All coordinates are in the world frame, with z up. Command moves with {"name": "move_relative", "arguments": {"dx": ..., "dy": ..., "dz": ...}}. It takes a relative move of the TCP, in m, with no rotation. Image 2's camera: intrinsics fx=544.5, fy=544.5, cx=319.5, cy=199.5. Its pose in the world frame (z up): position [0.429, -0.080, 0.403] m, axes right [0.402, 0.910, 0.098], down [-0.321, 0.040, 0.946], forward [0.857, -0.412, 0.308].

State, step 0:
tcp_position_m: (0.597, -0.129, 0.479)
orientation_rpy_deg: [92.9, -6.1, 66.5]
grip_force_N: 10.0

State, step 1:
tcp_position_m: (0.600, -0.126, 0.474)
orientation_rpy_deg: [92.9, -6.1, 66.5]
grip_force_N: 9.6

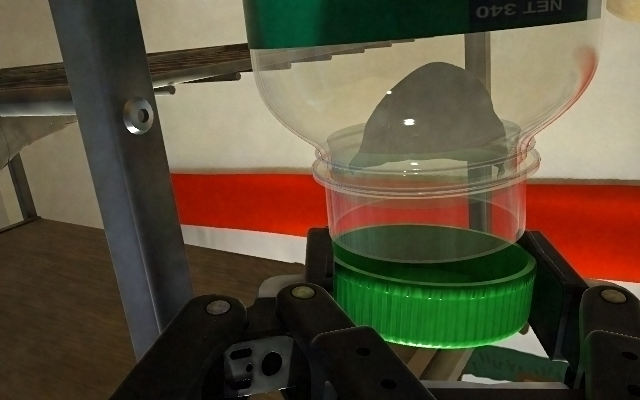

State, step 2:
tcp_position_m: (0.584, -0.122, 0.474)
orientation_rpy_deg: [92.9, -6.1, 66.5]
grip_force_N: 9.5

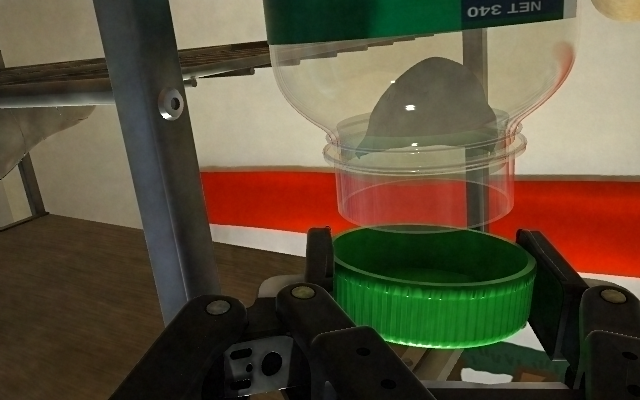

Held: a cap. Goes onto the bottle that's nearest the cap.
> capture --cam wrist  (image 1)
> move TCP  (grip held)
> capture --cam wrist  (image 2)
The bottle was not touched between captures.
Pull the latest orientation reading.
[92.9, -6.1, 66.5]

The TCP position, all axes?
(0.584, -0.122, 0.474)

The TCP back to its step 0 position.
{"name": "move_relative", "arguments": {"dx": 0.013, "dy": -0.007, "dz": 0.005}}

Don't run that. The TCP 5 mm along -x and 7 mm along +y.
{"name": "move_relative", "arguments": {"dx": -0.005, "dy": 0.007, "dz": 0.000}}
